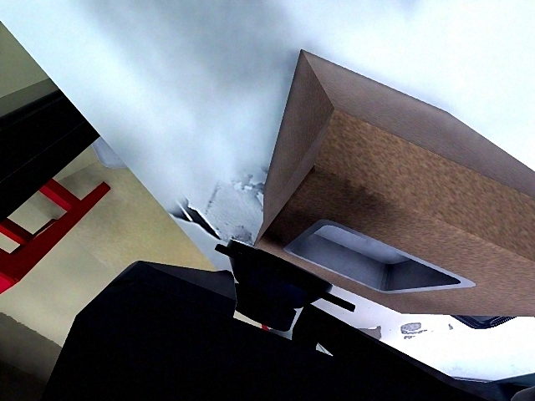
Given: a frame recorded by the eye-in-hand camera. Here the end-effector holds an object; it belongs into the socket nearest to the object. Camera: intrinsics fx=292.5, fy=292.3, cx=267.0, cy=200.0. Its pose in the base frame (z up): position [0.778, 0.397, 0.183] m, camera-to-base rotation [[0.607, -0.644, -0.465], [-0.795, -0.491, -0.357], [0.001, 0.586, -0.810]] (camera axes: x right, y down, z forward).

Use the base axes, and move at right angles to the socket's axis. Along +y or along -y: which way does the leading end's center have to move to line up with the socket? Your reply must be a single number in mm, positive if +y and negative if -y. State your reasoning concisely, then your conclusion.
Move right ≈ 32.7 mm, along [0.49, -0.80, 0.35]
Move farther from the camera ≈ 7.3 mm, along [-0.65, -0.61, -0.46]
y: 32.7 × -0.8 + 7.3 × -0.61 = -30.6 mm
=> -30.6
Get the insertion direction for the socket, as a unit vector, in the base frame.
[0.58, 0.00, -0.81]
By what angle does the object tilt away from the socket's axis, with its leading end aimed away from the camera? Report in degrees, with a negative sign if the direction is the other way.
-10
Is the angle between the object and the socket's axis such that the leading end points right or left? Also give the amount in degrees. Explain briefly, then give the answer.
Leading end at [281, 259]
20 mm back along its center line: [262, 304]
If it were straight, that would be at [264, 306]
The difference has a component of 3.9 px left
At about 2.45 px/mm, that's 3.9 / 2.45 = 1.6 mm
Its tail end leans asin(1.6 / 20) = 5° that way, so its leading end points right
=> right, 5°
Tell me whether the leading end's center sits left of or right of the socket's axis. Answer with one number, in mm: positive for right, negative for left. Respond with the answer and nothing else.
-32.7
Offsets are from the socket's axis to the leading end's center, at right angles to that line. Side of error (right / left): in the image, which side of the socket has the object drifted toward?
Left
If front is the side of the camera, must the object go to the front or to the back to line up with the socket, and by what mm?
To the back, 7.3 mm.
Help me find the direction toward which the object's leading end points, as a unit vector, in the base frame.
[0.73, 0.04, -0.69]
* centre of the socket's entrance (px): [360, 264]
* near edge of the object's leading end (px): [273, 253]
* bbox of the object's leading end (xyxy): [231, 236, 333, 282]
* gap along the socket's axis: 11.4 mm
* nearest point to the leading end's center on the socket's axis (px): [354, 289]
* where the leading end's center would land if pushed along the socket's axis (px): [289, 235]
